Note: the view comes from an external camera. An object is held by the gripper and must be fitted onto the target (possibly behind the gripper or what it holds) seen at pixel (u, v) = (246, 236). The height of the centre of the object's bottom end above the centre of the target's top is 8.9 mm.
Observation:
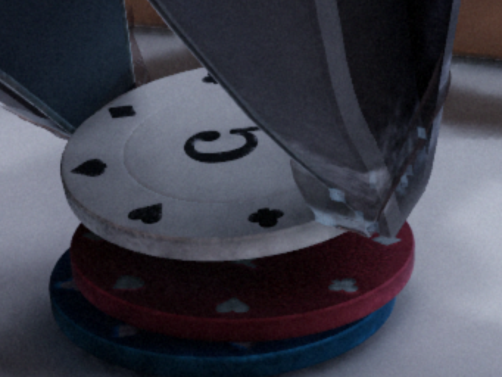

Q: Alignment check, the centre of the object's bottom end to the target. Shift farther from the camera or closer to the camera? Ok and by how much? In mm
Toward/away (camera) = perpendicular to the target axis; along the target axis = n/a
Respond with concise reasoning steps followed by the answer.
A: Leading end at (243, 163), target at (246, 236)
Gap along the axis ≈ 8.9 mm
Pushed straight on, it lands at (247, 234)
Its miss has a component of 1.6 px farther from the camera
Scale that way ≈ 3.85 px/mm
Offset = 1.6 / 3.85 = 0.4 mm
=> closer, 0.4 mm

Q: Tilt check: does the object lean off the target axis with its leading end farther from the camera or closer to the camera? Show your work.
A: If it were straight, the object would be seen about 66° from end-on
It's seen about 60° from end-on
Its tail end leans 66 - 60 = 6° closer to the camera, so its leading end points farther from the camera
=> farther

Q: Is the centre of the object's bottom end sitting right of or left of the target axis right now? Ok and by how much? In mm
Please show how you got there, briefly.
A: Leading end at (243, 163), target at (246, 236)
Gap along the axis ≈ 8.9 mm
Pushed straight on, it lands at (247, 234)
Its miss has a component of 0.9 px right
Scale that way ≈ 8.83 px/mm
Offset = 0.9 / 8.83 = 0.1 mm
=> right, 0.1 mm

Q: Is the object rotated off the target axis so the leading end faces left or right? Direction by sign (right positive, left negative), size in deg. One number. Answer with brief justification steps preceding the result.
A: Leading end at (243, 163)
10 mm back along its center line: (230, 84)
If it were straight, that would be at (240, 79)
The difference has a component of 9.8 px left
At about 9.42 px/mm, that's 9.8 / 9.42 = 1.0 mm
Its tail end leans asin(1.0 / 10) = 6° that way, so its leading end points right
=> 6
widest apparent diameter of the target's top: 344 px
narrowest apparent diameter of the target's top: 151 px
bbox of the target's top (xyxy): [70, 168, 414, 319]
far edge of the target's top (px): (243, 167)
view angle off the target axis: 64°
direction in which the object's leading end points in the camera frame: [0.00, 0.78, 0.62]
